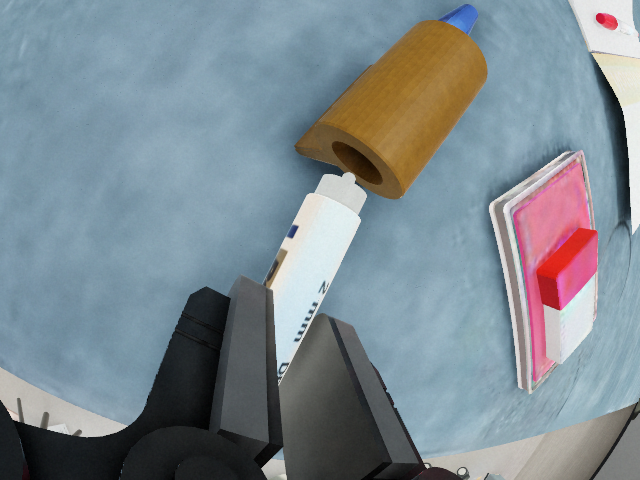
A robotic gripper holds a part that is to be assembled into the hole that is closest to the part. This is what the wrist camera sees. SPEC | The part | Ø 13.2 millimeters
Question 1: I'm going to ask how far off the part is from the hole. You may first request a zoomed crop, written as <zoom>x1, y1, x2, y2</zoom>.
<zoom>180, 60, 430, 310</zoom>
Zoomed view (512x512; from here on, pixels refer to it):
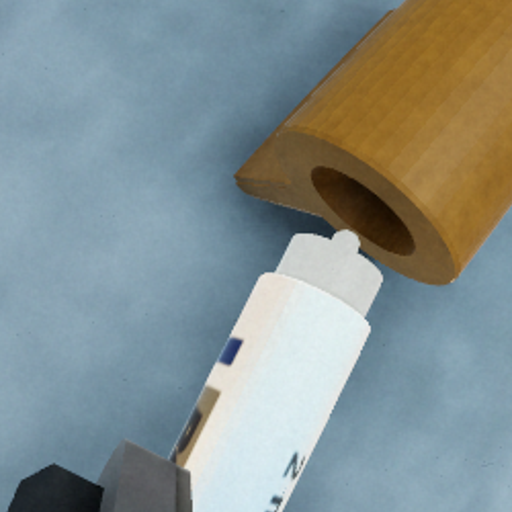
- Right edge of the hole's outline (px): [412, 254]
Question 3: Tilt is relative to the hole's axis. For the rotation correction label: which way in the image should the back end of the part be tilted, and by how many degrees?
Left, 12°
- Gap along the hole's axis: 2.6 mm
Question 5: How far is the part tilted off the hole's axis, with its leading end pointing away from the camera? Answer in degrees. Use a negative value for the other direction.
4
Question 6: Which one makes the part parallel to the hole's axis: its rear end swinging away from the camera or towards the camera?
Away
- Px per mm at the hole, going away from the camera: 2.8
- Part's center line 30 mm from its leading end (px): [228, 479]
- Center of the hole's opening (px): [361, 212]
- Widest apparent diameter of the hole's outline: 131 px
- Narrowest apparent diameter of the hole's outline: 41 px
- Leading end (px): [351, 232]
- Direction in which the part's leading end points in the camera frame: [0.44, -0.89, 0.10]
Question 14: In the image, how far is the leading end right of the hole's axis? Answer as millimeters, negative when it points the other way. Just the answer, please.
0.5
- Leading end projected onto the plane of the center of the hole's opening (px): [365, 215]
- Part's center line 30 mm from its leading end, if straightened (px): [178, 444]
